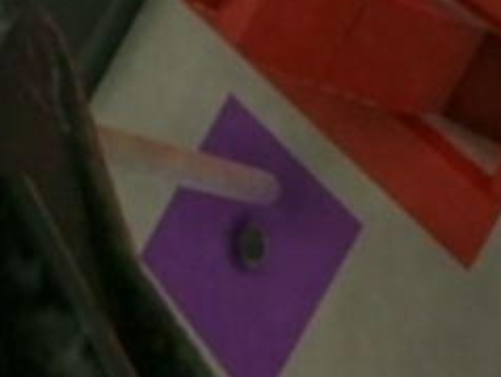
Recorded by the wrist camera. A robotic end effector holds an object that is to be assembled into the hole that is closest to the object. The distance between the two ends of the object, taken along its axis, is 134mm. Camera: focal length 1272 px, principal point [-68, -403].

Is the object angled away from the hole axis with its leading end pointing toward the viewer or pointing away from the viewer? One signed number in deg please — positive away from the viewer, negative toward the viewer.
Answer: 16
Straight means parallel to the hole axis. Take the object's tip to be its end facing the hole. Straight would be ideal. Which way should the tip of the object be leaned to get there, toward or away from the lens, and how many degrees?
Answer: Toward the lens, 16°
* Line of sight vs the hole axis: 41°
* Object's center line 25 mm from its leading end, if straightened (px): [164, 162]
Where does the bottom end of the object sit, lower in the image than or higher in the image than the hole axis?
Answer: Higher
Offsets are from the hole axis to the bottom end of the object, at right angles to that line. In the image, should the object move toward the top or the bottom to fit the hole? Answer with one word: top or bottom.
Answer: bottom
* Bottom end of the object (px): [273, 190]
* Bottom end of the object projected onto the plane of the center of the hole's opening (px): [286, 194]
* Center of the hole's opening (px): [242, 242]
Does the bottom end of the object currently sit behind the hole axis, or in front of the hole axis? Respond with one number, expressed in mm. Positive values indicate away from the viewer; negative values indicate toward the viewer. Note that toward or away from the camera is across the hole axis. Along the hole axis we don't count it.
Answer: -8.0
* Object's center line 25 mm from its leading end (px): [202, 172]
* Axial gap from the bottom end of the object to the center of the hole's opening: 3.2 mm
